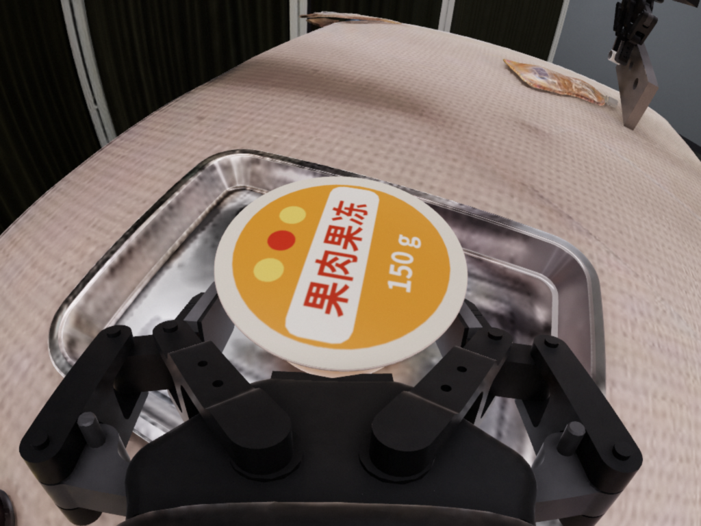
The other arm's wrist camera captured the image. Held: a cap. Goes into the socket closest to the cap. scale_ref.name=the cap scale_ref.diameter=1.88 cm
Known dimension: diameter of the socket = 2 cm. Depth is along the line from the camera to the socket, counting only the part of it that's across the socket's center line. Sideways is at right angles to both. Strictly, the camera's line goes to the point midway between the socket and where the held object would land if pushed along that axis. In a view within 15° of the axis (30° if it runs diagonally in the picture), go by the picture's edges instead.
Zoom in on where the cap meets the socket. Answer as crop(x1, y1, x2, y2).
crop(570, 10, 670, 110)
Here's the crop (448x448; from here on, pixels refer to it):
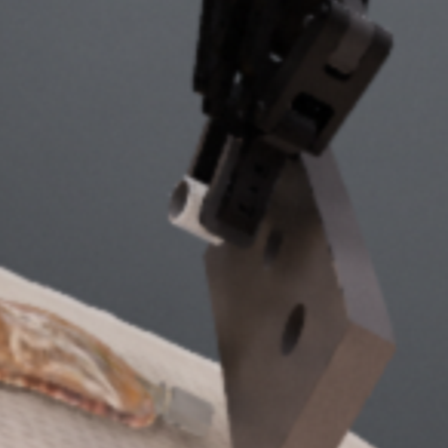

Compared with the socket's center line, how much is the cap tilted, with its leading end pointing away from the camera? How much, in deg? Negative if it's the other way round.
9
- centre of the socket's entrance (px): [273, 245]
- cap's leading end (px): [226, 223]
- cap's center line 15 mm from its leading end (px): [191, 205]
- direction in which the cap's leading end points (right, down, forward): [0.95, 0.29, -0.13]
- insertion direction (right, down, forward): [0.89, 0.37, -0.26]
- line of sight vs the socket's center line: 74°
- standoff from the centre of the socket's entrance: 20 mm
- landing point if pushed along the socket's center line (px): [273, 246]
